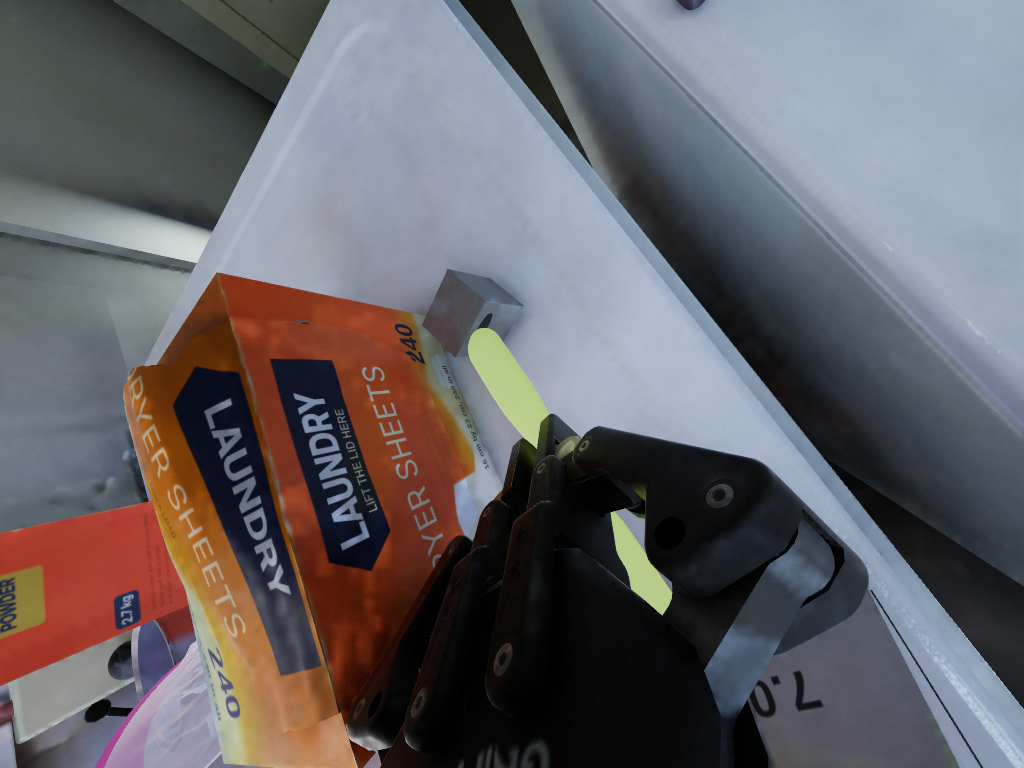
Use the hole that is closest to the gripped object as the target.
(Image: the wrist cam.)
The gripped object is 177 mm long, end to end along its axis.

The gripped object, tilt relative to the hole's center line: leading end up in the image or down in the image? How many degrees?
up, 13°
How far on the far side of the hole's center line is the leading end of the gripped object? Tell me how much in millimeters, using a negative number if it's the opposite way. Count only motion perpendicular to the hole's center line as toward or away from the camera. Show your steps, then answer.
Leading end at (474, 332), hole at (481, 330)
Gap along the axis ≈ 1.7 mm
Pushed straight in, it lands at (472, 330)
Its miss has a component of 6.5 px toward the camera
Scale that way ≈ 0.94 px/mm
Offset = 6.5 / 0.94 = 6.9 mm
=> -6.9
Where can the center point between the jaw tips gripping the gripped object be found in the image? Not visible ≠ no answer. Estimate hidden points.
(547, 443)
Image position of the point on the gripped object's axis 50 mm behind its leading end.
(524, 409)
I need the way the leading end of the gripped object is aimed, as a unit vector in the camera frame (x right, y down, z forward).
[-0.52, -0.80, 0.31]
